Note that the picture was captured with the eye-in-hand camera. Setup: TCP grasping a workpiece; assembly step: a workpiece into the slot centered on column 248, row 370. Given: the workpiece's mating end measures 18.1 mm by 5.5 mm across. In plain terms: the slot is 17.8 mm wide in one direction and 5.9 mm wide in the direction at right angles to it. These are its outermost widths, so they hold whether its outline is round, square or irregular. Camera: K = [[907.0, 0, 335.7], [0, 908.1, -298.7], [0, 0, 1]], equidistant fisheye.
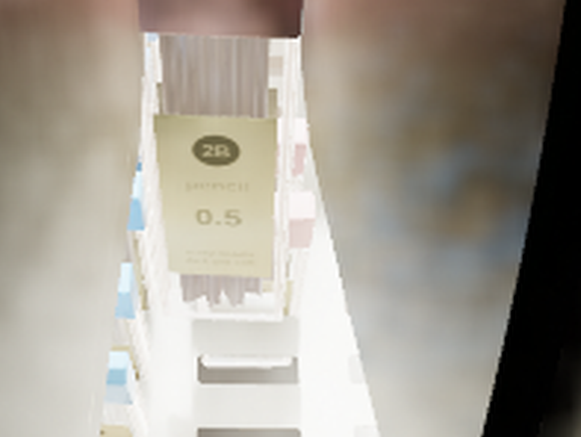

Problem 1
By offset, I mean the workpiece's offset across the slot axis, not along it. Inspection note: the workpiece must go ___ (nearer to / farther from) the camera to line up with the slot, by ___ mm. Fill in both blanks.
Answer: Nearer to, 2.6 mm
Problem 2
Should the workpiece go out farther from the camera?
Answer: No
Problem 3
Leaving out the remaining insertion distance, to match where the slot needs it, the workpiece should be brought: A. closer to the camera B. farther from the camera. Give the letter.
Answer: A
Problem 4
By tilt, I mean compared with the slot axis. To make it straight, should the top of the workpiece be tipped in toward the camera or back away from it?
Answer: It should be tipped 7 degrees in toward the camera.
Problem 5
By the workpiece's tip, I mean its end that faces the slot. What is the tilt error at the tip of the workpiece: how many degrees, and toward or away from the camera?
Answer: 7° toward the camera
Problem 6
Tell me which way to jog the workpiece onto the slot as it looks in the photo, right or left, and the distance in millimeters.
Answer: Right, 4.3 millimeters
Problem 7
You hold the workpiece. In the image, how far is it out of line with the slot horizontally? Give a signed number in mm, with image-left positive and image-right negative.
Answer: +4.3 mm
